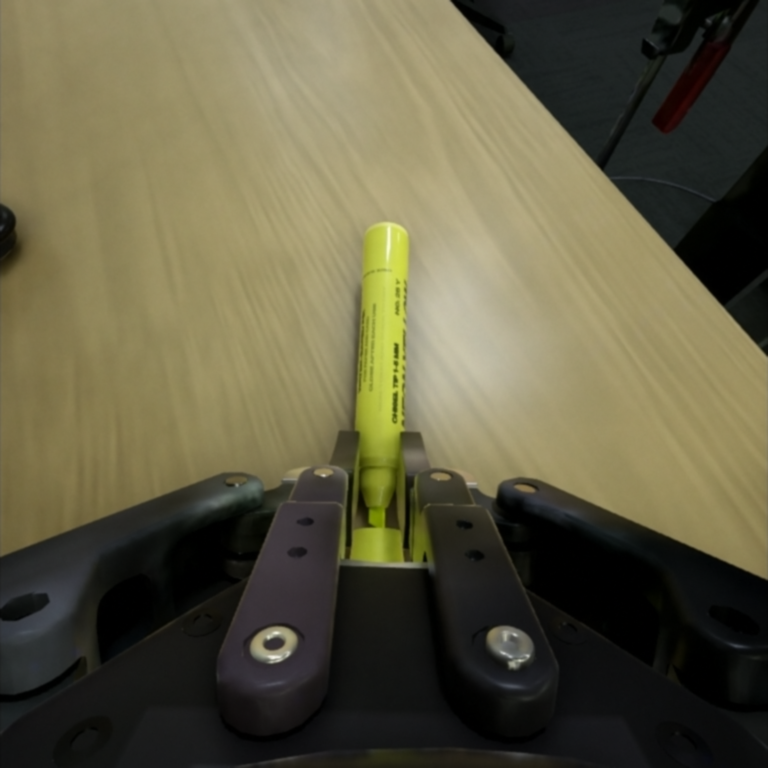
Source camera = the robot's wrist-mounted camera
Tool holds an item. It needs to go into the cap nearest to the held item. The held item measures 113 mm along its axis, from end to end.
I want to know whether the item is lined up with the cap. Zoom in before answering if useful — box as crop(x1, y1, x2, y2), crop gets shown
crop(320, 440, 440, 560)
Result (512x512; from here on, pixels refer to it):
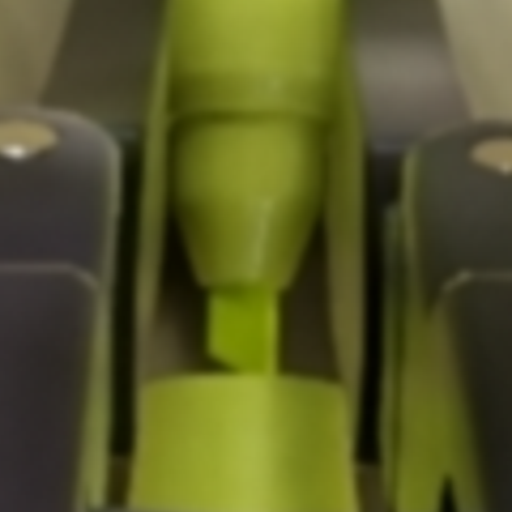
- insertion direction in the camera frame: [-0.01, 0.89, -0.45]
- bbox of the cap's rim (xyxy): [153, 376, 333, 405]
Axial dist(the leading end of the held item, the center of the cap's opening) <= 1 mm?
yes
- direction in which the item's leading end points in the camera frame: [-0.03, 0.94, -0.33]
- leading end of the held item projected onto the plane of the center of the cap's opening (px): (252,401)
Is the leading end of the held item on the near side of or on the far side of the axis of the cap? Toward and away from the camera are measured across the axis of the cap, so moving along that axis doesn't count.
far side
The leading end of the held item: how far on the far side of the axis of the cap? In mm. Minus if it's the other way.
4
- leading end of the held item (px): (252,389)
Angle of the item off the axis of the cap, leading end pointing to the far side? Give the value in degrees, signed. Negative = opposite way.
7
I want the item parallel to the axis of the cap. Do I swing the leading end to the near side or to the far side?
near side
